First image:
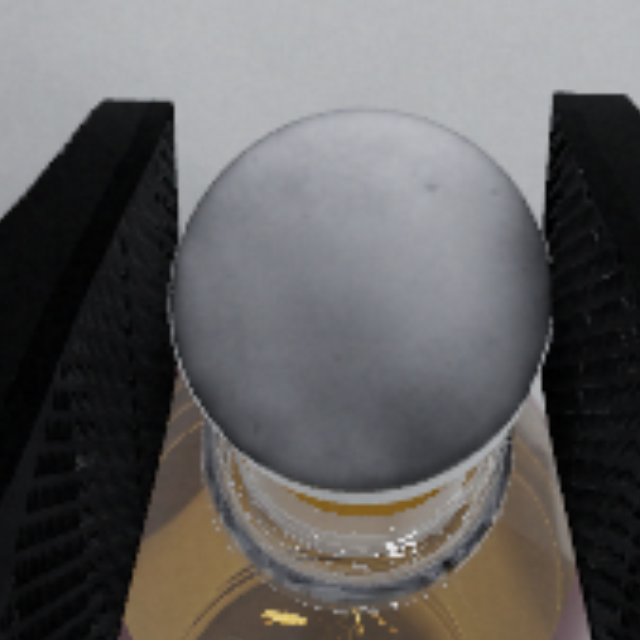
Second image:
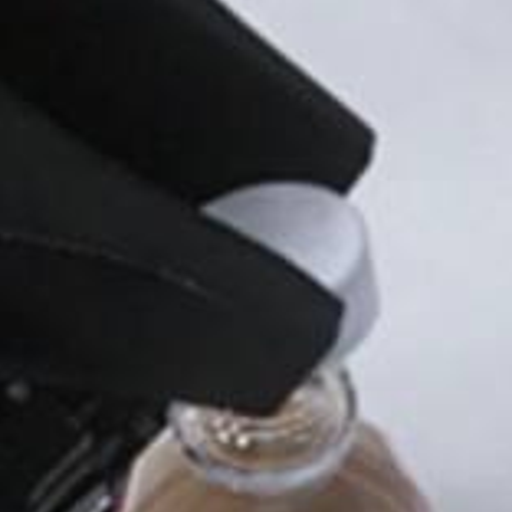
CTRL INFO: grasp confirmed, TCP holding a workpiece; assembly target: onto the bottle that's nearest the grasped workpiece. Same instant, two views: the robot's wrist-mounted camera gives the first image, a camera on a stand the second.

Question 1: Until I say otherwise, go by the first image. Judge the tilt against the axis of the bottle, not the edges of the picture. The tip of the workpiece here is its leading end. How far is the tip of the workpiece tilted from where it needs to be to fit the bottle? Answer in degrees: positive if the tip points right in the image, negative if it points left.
+3°
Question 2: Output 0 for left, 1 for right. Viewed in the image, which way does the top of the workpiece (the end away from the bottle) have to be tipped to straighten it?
1
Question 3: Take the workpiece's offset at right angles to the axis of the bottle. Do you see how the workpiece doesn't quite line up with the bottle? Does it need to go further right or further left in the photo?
It needs to go further right.
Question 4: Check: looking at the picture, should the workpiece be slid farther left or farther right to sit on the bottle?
Farther right
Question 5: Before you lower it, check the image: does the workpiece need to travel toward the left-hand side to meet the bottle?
No
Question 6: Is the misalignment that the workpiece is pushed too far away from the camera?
Yes
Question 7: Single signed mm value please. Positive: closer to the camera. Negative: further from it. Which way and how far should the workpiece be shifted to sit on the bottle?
2.6
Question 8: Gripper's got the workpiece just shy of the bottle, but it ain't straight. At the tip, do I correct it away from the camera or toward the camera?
Toward
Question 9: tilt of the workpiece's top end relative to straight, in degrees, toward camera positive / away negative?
+11°
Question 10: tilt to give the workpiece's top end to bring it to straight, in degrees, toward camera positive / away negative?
-11°
